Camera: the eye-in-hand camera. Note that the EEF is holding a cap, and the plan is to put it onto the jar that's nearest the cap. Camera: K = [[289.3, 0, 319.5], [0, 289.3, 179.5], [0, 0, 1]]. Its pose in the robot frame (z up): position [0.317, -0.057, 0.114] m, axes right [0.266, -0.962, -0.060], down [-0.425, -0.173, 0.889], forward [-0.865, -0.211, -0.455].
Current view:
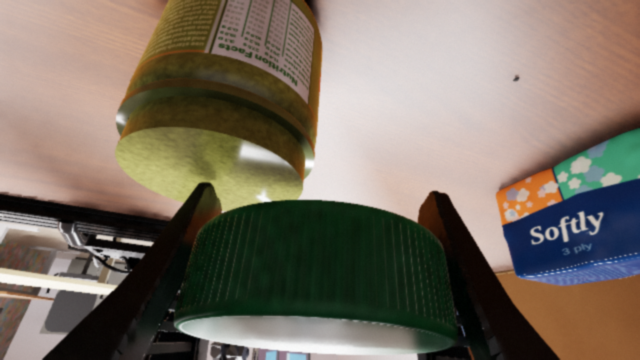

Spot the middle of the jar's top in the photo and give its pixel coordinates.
(216, 181)
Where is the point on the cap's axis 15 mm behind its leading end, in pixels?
(315, 318)
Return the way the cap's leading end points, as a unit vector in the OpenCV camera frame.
[0.05, -0.82, 0.58]
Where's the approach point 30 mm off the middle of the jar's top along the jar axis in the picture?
(193, 274)
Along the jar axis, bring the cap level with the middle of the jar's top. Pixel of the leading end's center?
(323, 182)
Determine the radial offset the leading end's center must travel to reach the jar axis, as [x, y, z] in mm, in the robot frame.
[-13.5, 33.8, 0.0]
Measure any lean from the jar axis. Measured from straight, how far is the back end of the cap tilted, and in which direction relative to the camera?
8°, toward the camera
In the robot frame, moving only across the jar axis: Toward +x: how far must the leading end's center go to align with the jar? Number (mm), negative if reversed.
-13
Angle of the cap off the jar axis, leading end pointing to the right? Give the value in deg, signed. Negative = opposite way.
1
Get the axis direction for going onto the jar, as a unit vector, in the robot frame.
[0.00, 0.00, -1.00]
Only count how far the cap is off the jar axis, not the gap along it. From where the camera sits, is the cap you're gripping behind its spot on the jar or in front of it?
In front
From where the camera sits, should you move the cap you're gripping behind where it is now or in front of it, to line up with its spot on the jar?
Behind
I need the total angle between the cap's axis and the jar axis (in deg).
8
